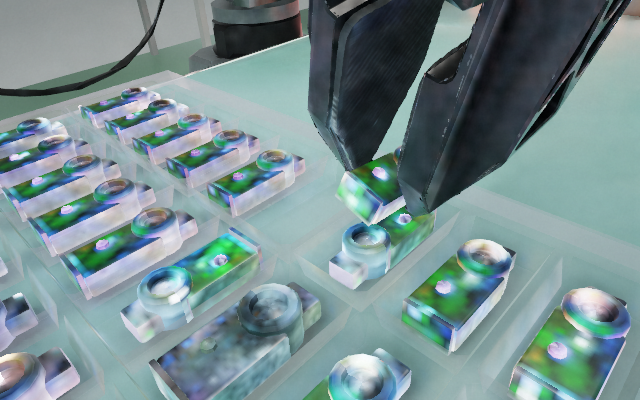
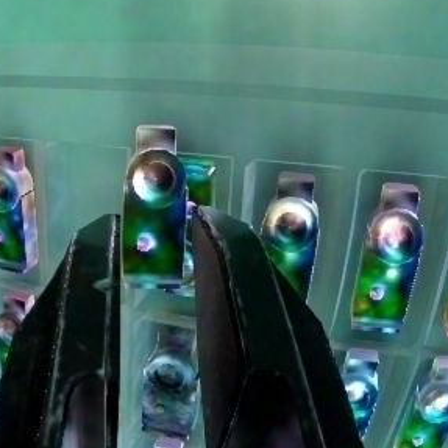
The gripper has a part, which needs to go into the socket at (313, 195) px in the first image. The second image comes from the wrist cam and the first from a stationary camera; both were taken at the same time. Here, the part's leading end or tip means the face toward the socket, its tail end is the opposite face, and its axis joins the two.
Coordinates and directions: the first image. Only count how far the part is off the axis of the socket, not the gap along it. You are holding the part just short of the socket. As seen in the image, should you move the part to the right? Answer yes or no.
No
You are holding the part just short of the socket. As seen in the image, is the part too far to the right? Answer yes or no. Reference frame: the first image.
Yes
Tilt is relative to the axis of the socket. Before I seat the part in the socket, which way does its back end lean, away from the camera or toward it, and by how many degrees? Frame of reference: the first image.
Toward the camera, by 8 degrees.
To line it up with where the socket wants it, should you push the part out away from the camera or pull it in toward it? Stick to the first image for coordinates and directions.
Push out
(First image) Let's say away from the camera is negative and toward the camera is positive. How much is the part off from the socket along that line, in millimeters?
+4.5 mm
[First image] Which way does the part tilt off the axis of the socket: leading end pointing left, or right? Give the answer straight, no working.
left
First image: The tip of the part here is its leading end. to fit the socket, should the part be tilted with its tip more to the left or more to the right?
right
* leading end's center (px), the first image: (389, 189)
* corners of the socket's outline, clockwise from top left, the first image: (232, 213), (334, 156), (388, 178), (286, 247)
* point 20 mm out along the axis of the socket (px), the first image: (309, 131)
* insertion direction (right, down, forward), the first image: [0.05, 0.82, 0.56]
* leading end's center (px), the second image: (153, 202)
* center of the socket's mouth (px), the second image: (84, 227)
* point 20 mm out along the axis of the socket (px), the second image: (44, 261)
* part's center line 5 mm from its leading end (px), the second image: (154, 208)
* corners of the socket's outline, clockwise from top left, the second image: (41, 141), (126, 148), (125, 308), (48, 292)
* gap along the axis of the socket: 4.7 mm
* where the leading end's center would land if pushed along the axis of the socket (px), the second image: (159, 196)
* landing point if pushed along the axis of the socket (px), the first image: (388, 203)
